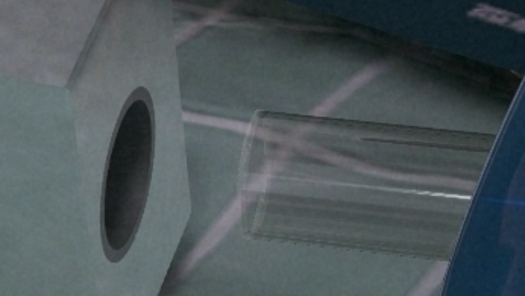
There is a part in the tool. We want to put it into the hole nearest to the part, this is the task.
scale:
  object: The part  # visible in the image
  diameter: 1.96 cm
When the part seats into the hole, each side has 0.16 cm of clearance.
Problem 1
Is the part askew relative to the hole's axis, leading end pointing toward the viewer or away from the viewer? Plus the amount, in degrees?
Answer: 2° toward
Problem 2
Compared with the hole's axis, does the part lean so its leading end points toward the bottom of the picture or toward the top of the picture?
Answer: down
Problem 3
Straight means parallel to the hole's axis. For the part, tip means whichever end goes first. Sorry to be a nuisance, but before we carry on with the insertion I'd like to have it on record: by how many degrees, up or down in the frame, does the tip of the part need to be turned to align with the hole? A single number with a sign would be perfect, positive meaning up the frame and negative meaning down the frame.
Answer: +3°
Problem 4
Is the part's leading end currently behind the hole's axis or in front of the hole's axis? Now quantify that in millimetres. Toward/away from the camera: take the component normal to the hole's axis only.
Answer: 0.2 mm behind
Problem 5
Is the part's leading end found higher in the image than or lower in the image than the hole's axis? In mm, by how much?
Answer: 3.1 mm higher
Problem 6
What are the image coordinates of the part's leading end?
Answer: (250, 174)
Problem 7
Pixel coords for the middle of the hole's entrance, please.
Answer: (128, 174)
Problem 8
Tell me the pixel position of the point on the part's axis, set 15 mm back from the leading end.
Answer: (350, 184)
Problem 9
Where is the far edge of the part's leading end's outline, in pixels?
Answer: (263, 176)
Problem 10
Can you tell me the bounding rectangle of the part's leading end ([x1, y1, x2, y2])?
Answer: [235, 108, 265, 239]
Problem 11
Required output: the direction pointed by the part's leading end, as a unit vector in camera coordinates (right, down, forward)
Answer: [-0.96, -0.09, 0.27]
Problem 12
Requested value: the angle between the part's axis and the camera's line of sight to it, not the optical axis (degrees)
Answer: 79
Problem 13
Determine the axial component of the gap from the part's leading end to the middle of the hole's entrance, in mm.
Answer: 18.5
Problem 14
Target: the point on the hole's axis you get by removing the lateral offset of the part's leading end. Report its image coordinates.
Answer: (247, 194)
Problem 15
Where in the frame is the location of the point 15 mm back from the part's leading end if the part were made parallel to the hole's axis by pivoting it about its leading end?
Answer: (349, 190)
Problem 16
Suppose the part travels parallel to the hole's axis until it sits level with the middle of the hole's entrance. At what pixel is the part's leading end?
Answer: (132, 154)
